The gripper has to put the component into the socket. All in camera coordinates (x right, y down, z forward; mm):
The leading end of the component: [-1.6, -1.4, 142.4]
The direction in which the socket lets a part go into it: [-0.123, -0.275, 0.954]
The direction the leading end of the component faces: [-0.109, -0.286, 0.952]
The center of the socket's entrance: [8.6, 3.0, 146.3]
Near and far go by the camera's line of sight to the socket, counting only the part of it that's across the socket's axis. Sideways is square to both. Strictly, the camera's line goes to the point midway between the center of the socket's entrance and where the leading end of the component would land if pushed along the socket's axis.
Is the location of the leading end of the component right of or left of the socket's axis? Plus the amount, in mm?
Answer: Left, 7 mm
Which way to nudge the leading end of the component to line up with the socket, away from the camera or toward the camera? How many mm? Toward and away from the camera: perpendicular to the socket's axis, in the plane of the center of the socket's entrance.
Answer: Away, 9 mm
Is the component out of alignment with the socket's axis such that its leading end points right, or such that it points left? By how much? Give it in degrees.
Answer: Right, 1°
